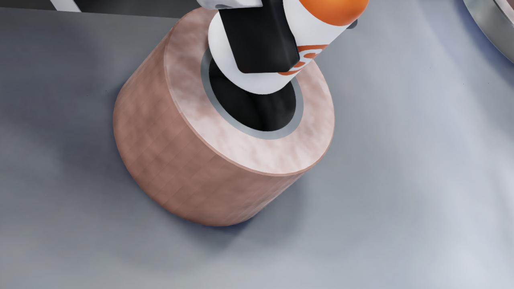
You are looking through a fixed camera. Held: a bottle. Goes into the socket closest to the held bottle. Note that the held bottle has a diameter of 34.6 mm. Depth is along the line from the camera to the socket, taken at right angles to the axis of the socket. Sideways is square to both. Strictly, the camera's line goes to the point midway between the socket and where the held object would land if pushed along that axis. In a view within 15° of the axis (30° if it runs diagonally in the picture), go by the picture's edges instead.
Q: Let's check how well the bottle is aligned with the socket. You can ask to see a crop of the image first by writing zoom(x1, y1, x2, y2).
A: zoom(120, 0, 320, 200)
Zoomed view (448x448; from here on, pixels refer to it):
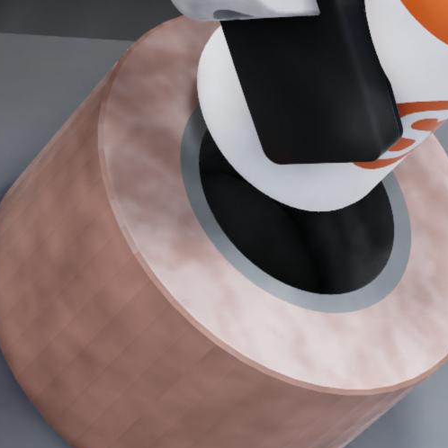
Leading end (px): (286, 116)
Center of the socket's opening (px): (298, 194)
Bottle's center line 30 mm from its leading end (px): (396, 22)
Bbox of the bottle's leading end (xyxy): [192, 20, 376, 215]
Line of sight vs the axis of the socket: 46°
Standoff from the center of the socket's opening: 3.4 mm
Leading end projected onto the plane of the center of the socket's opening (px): (275, 127)

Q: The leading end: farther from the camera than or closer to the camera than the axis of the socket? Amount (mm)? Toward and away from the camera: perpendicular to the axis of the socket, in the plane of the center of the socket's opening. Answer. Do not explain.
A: Farther, 7.1 mm

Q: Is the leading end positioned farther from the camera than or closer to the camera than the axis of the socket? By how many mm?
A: Farther, 7.1 mm

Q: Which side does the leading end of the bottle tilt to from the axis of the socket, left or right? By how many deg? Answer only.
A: Left, 4°

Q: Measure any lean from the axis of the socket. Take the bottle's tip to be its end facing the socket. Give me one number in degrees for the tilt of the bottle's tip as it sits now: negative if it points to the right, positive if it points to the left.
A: +4°

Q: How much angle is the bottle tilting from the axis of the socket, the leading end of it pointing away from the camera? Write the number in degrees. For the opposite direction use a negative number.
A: 2

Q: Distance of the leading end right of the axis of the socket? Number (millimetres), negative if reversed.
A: -9.9

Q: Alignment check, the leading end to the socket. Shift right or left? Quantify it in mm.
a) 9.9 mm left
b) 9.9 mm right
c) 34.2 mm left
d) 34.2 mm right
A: b
